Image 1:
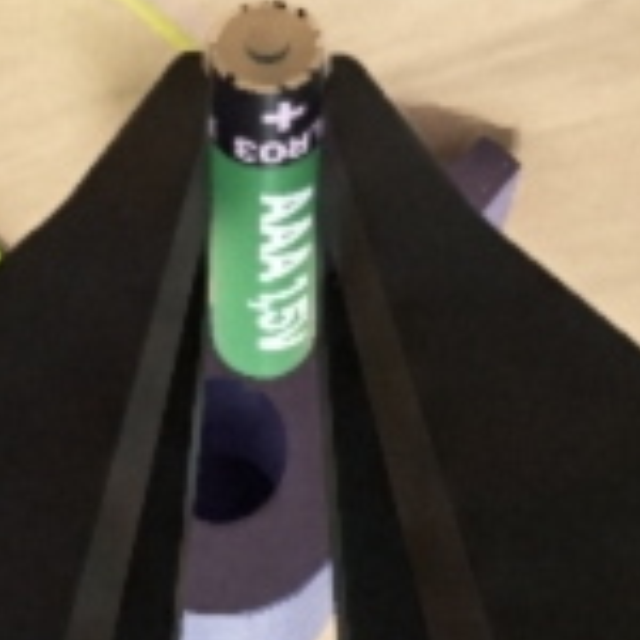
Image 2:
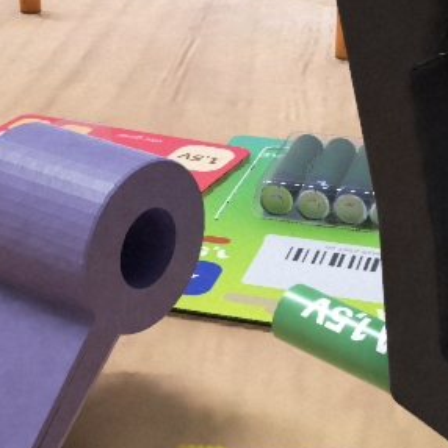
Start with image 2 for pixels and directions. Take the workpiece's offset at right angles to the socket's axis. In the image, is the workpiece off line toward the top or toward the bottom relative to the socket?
Toward the bottom
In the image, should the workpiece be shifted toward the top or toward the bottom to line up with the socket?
Toward the top
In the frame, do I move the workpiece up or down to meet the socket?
up
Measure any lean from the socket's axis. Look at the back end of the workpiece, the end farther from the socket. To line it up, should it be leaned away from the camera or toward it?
Toward it
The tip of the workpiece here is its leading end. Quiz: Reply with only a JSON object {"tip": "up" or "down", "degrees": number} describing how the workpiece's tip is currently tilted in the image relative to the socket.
{"tip": "up", "degrees": 5}
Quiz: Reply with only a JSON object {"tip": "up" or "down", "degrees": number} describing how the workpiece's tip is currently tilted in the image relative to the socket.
{"tip": "up", "degrees": 5}
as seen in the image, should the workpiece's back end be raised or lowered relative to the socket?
it should be raised.
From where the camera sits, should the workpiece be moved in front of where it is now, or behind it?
behind
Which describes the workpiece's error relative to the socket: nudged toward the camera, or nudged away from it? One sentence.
It's nudged toward the camera.
